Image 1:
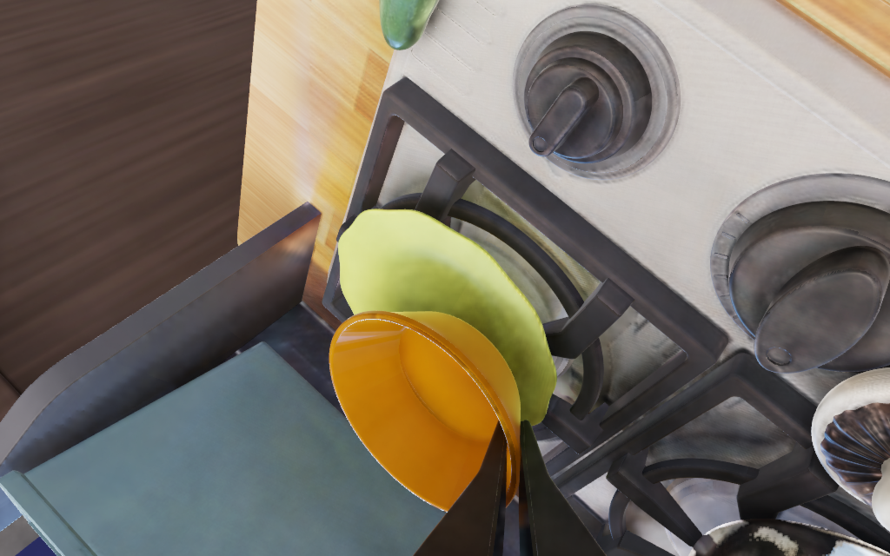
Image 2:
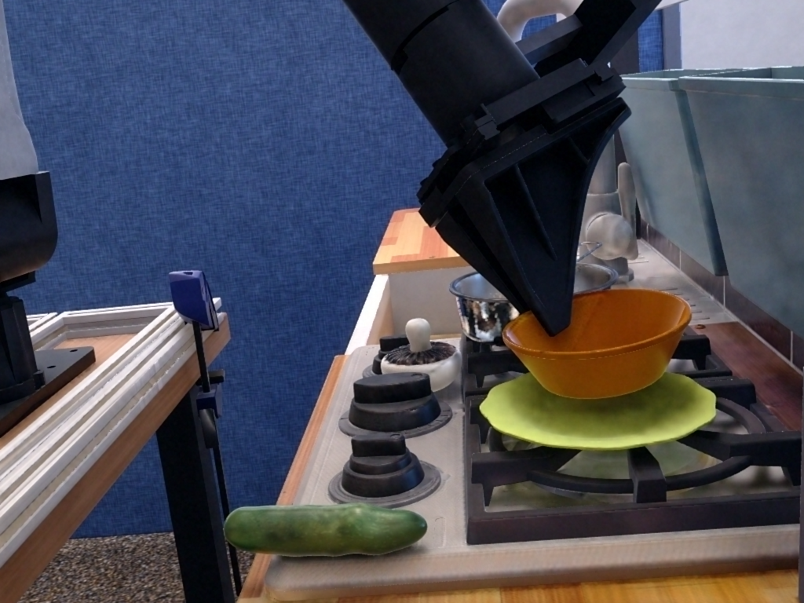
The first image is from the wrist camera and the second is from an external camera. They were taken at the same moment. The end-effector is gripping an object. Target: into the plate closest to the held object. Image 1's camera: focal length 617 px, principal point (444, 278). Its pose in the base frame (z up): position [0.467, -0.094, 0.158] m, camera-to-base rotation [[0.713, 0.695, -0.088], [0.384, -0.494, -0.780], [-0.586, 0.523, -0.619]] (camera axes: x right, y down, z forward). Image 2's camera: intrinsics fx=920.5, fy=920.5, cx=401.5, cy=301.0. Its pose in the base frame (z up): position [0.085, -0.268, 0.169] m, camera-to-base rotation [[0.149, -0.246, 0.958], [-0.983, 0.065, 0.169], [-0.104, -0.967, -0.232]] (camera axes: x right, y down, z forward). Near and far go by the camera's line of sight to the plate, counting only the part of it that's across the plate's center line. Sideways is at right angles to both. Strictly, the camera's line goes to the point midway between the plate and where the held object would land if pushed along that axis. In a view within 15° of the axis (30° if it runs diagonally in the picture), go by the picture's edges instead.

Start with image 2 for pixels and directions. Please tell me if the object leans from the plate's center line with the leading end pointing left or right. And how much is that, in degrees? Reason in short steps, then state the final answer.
Leading end at (602, 375)
20 mm back along its center line: (596, 332)
If it were straight, that would be at (600, 331)
The difference has a component of 3.5 px left
At about 2.36 px/mm, that's 3.5 / 2.36 = 1.5 mm
Its rear end leans asin(1.5 / 20) = 4° that way, so its leading end points right
=> 4° right
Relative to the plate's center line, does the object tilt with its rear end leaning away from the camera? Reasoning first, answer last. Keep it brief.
Leading end at (602, 375)
20 mm back along its center line: (596, 332)
If it were straight, that would be at (600, 331)
The difference has a component of 0.6 px toward the camera
At about 0.65 px/mm, that's 0.6 / 0.65 = 0.9 mm
Its rear end leans asin(0.9 / 20) = 3° that way, so its leading end points away from the camera
=> no
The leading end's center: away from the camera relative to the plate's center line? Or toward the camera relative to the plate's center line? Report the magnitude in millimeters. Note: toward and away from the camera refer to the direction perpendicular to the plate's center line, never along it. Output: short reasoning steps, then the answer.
Image 2: leading end at (602, 375), plate at (606, 403)
Image 1: leading end at (459, 375), plate at (433, 330)
Let g be the gap along the axis, d the offset away from image 2's camera, and s the offset to the right in image 2
s ≈ -0.8 mm
In image 2 it looks 12.3 mm out along the axis: 0.94 g + 0.35 d = 12.3
In image 1 it looks 18.2 mm across the axis (down is positive): 1.0 d + 0.01 s = 18.2
Solving: g = 6.3 mm, d = 18.2 mm
=> 18.2 mm away
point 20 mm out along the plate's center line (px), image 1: (399, 362)
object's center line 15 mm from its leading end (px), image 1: (434, 399)
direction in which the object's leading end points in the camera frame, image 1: [0.59, -0.45, 0.67]
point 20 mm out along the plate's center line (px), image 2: (603, 358)
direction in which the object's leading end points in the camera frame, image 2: [0.18, 0.95, 0.26]
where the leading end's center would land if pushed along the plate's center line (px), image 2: (603, 389)
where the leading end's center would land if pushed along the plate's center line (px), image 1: (468, 364)
